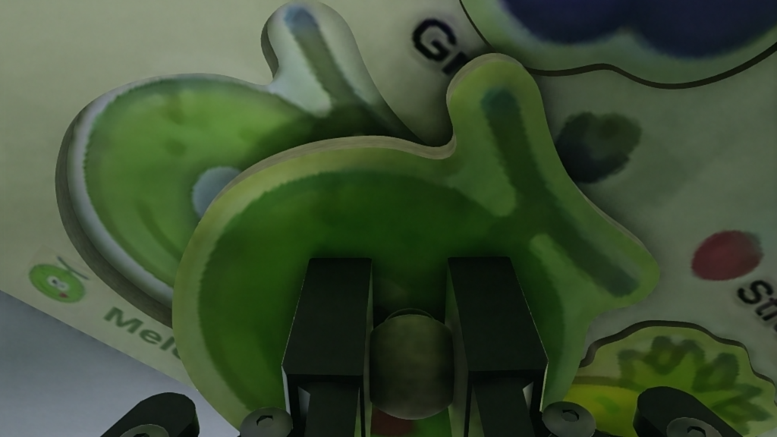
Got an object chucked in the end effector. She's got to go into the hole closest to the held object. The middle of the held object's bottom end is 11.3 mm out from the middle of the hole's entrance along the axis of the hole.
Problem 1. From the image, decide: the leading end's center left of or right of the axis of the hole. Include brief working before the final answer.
Leading end at (410, 290), hole at (265, 216)
Gap along the axis ≈ 11.3 mm
Pushed straight in, it lands at (413, 234)
Its miss has a component of 149.2 px right
Scale that way ≈ 6.98 px/mm
Offset = 149.2 / 6.98 = 21.4 mm
Answer: right
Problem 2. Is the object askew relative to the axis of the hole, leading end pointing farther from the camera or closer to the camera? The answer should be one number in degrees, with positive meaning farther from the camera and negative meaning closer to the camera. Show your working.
Leading end at (410, 290)
10 mm back along its center line: (413, 338)
If it were straight, that would be at (406, 351)
The difference has a component of 12.6 px closer to the camera
At about 5.67 px/mm, that's 12.6 / 5.67 = 2.2 mm
Its tail end leans asin(2.2 / 10) = 13° that way, so its leading end points farther from the camera
Answer: 13
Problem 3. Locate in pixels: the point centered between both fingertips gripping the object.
(410, 312)
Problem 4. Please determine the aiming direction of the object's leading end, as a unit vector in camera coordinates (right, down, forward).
[0.00, -0.45, 0.89]
